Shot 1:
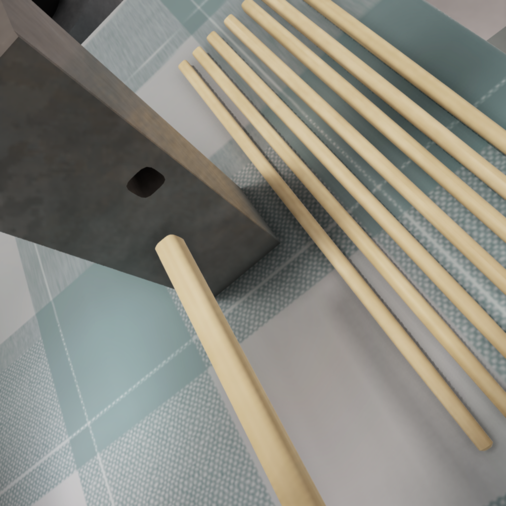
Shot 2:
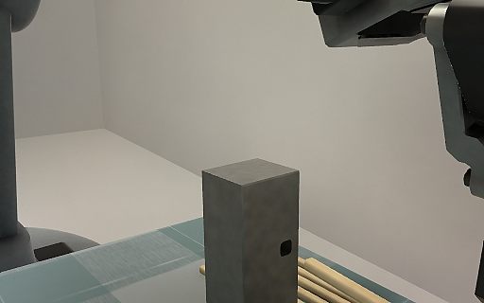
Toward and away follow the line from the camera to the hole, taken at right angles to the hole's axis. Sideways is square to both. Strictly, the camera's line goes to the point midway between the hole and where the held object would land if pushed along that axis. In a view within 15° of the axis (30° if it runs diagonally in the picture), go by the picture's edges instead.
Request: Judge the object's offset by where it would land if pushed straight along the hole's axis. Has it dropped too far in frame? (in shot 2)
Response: Yes
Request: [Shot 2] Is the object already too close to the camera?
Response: Yes
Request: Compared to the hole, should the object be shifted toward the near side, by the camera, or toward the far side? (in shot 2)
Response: Toward the far side, 1.7 mm.
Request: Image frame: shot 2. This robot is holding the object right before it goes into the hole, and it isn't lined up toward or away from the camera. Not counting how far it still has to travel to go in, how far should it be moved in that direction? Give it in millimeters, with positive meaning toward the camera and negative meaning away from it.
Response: -1.7 mm
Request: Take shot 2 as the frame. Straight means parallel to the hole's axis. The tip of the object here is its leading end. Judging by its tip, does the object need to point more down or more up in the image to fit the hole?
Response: down
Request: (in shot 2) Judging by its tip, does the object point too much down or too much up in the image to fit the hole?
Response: up
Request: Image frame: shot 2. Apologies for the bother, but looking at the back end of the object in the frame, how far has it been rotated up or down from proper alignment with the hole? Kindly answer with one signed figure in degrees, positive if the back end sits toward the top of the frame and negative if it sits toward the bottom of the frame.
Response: -4°
